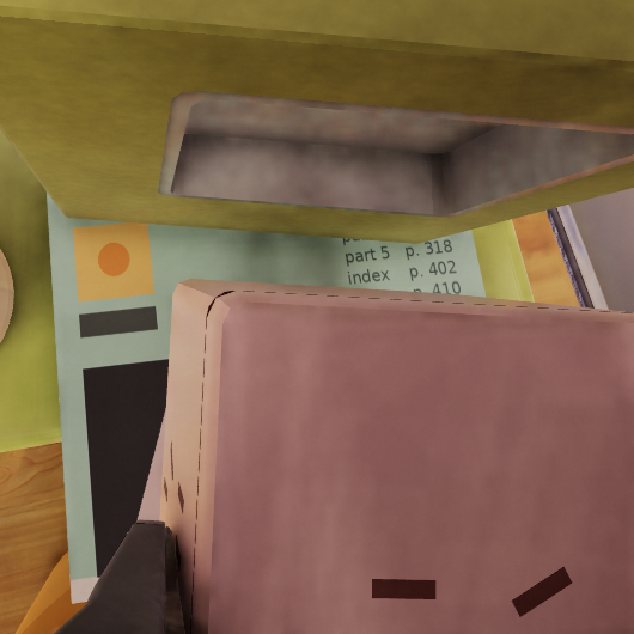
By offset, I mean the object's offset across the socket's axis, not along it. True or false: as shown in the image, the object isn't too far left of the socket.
True
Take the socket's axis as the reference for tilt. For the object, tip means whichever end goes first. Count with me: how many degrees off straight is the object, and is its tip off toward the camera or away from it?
5 degrees, toward the camera.
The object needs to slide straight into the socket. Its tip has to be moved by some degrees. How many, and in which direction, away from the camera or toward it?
5 degrees, away from the camera.
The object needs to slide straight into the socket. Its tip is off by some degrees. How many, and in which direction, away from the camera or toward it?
5 degrees, toward the camera.
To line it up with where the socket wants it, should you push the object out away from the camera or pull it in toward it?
Push out
